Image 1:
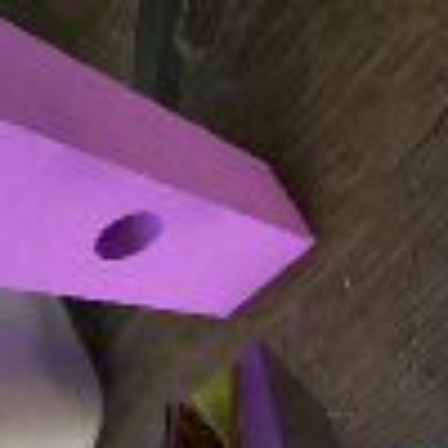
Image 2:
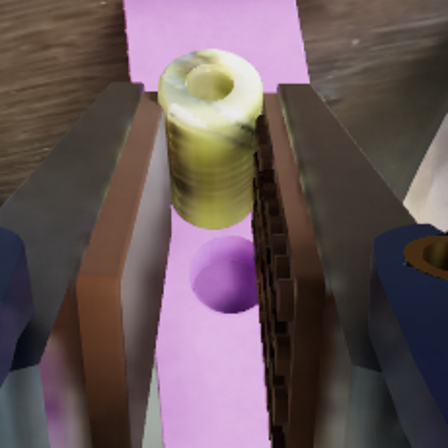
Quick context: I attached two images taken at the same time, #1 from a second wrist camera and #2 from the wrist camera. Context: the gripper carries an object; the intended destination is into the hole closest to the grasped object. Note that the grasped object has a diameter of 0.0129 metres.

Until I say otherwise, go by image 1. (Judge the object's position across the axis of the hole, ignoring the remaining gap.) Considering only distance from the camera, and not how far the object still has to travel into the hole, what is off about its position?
It is too close to the camera

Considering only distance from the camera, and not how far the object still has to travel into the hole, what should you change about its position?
Move it farther from the camera

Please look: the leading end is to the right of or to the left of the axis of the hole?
right

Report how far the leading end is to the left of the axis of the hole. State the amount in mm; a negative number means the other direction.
-2.3

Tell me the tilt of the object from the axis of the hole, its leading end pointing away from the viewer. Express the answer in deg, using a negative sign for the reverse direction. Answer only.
-10

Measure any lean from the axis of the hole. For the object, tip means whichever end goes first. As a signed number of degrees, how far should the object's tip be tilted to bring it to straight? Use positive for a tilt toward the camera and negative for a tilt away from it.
-10°

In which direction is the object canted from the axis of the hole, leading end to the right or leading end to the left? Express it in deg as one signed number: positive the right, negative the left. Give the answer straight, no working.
-5

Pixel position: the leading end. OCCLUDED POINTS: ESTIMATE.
(217, 376)

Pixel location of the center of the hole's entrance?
(129, 236)

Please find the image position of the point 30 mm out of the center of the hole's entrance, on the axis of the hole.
(191, 351)

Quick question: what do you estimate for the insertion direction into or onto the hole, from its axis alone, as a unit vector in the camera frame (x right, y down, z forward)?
[-0.47, -0.83, 0.29]

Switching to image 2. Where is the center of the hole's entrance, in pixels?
(230, 273)

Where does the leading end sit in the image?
(213, 196)

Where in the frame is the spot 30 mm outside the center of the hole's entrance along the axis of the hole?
(234, 209)

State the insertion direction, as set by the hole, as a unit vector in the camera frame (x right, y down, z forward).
[-0.02, 0.31, 0.95]

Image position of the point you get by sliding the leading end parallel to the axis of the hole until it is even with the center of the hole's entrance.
(213, 282)

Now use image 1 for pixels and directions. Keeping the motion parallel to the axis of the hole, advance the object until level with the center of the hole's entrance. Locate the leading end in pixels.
(135, 225)

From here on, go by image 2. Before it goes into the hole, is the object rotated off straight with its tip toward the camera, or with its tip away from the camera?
It's rotated with its tip toward the camera.

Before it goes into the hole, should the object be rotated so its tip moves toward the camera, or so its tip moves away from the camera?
It should be rotated so its tip moves away from the camera.

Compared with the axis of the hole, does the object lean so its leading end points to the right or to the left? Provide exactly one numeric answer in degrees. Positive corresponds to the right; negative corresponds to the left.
1

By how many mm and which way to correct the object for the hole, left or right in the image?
3.2 mm right
